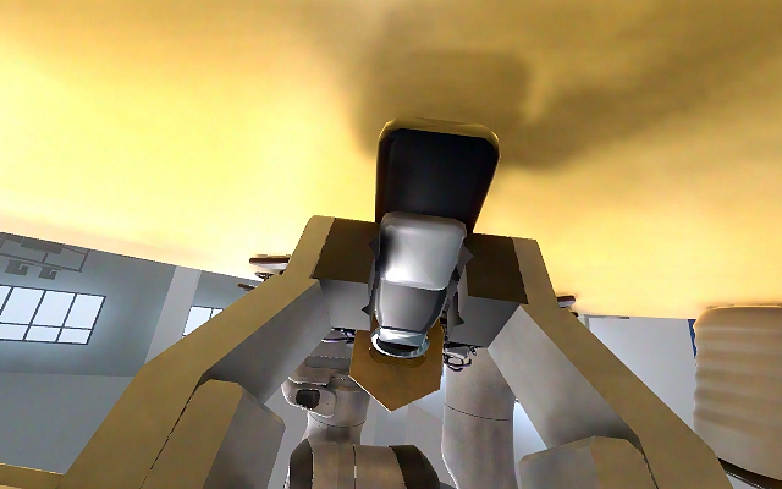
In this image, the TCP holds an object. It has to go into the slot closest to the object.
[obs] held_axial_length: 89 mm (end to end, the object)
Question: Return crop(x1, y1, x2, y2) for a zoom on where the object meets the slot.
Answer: crop(240, 159, 570, 489)
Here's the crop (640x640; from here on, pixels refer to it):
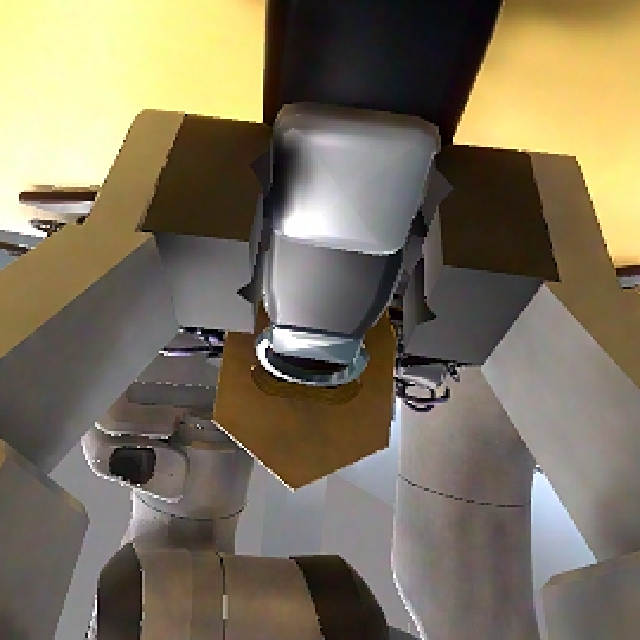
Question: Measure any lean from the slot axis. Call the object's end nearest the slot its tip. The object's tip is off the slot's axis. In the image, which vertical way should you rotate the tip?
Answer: Up
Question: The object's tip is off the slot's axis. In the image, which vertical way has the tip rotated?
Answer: Down
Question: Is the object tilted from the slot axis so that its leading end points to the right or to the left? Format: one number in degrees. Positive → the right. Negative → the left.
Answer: -5.0
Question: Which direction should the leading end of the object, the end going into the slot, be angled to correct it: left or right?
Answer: right
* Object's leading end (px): (306, 379)
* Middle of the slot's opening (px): (305, 379)
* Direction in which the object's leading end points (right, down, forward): [-0.06, 0.68, 0.73]
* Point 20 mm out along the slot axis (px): (304, 389)
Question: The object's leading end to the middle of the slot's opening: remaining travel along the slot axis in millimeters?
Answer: Hard to tell when looking along the axis: probably 0 to 11 mm. A look from the side would help.
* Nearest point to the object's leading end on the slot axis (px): (305, 380)
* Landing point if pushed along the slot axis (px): (306, 378)
